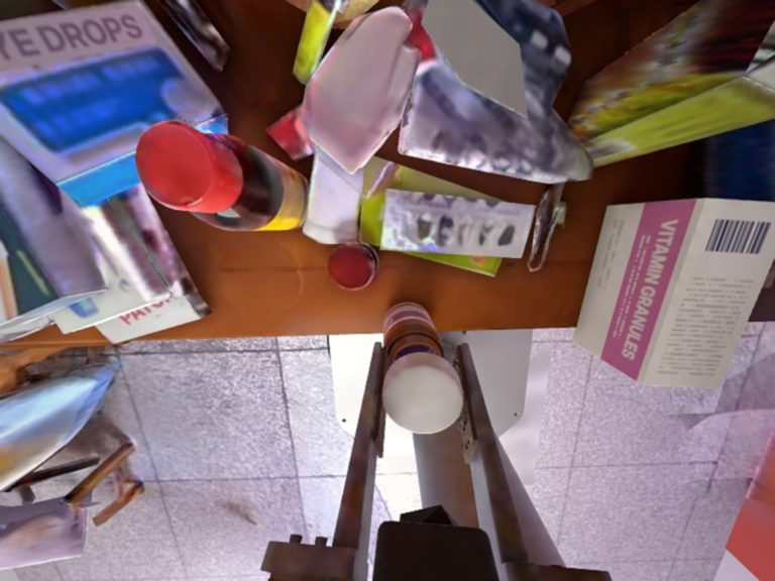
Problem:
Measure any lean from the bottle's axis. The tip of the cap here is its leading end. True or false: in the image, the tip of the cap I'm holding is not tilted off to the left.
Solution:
True
